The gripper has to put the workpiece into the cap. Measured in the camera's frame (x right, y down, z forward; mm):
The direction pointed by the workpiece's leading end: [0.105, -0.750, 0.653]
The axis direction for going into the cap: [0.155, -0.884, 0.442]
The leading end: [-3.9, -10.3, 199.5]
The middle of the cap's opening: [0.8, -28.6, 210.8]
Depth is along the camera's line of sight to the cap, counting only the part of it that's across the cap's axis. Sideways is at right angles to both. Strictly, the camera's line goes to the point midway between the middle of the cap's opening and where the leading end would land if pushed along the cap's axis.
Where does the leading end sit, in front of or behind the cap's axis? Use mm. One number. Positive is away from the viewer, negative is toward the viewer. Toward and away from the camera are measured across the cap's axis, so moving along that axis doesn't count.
-1.8

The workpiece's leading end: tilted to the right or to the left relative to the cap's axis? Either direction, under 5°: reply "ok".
ok

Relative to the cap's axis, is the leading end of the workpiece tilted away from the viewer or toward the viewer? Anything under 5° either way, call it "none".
away

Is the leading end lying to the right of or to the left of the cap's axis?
left
